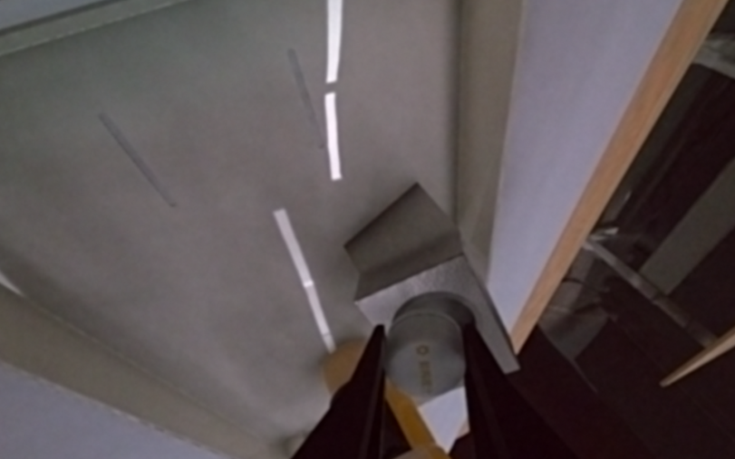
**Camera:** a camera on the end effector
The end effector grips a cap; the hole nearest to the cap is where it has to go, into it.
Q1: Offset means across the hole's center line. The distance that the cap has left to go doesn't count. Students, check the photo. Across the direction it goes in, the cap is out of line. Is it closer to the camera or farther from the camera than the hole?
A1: Closer

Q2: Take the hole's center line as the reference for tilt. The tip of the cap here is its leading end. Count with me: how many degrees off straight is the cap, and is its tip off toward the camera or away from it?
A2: 5.5 degrees, away from the camera.

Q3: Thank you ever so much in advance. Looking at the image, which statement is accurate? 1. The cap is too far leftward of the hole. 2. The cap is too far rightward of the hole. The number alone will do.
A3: 1

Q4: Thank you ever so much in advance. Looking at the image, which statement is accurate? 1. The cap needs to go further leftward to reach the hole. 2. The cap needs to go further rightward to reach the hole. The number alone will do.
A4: 2
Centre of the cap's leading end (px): x=423, y=340
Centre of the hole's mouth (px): x=436, y=329
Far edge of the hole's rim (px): x=437, y=357
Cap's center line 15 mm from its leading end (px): x=424, y=363
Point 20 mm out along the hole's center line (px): x=439, y=359
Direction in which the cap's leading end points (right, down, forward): [0.01, -0.54, 0.84]
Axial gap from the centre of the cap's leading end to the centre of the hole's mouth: 1.6 cm
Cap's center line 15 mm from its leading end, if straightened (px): x=424, y=366
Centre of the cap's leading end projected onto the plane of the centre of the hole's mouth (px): x=423, y=316
